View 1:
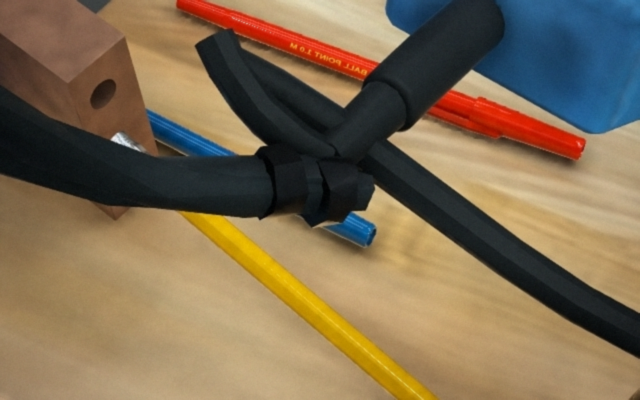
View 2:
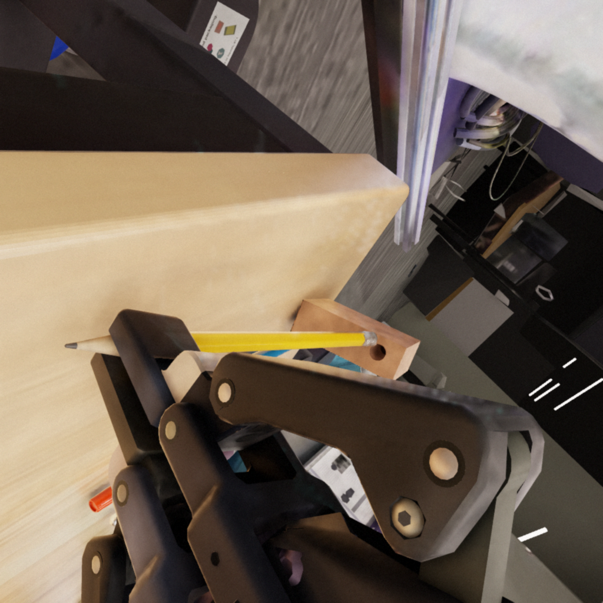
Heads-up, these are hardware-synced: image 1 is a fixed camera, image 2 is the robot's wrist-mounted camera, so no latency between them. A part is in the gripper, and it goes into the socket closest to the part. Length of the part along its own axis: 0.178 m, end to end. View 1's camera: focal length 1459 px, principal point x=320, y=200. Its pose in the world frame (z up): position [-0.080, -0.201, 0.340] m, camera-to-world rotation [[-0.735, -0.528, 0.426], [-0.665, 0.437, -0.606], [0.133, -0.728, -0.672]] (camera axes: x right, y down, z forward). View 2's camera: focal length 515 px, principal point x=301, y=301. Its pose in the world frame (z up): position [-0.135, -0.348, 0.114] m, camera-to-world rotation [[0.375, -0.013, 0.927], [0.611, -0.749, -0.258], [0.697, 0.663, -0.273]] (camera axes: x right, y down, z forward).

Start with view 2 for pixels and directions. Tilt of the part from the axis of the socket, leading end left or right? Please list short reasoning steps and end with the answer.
Leading end at x=370, y=338
50 mm back along its center line: x=323, y=339
If it were straight, that would be at x=343, y=347
The difference has a component of 20.5 px left
At about 2.08 px/mm, that's 20.5 / 2.08 = 9.9 mm
Its rear end leans asin(9.9 / 50) = 11° that way, so its leading end points right
Answer: Right
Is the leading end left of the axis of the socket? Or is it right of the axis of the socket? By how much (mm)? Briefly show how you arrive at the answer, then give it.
Leading end at x=370, y=338, socket at x=377, y=352
Gap along the axis ≈ 11.8 mm
Pushed straight in, it lands at x=376, y=337
Its miss has a component of 1.5 px left
Scale that way ≈ 1.75 px/mm
Offset = 1.5 / 1.75 = 0.9 mm
Answer: 0.9 mm left
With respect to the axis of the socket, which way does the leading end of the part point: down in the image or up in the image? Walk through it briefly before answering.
Leading end at x=370, y=338
50 mm back along its center line: x=323, y=339
If it were straight, that would be at x=343, y=347
The difference has a component of 6.8 px up in the image
At about 2.19 px/mm, that's 6.8 / 2.19 = 3.1 mm
Its rear end leans asin(3.1 / 50) = 4° that way, so its leading end points down in the image
Answer: Down
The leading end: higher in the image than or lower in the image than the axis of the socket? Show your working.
Leading end at x=370, y=338, socket at x=377, y=352
Gap along the axis ≈ 11.8 mm
Pushed straight in, it lands at x=376, y=337
Its miss has a component of 15.1 px up in the image
Scale that way ≈ 1.77 px/mm
Offset = 15.1 / 1.77 = 8.5 mm
Answer: Higher
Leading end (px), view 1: x=115, y=142
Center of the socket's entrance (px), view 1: x=103, y=94
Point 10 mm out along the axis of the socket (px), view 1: x=127, y=112
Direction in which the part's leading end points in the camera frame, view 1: [-0.75, -0.62, 0.24]
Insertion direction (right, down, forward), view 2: [0.38, -0.01, 0.93]
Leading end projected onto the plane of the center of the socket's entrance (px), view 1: x=86, y=120
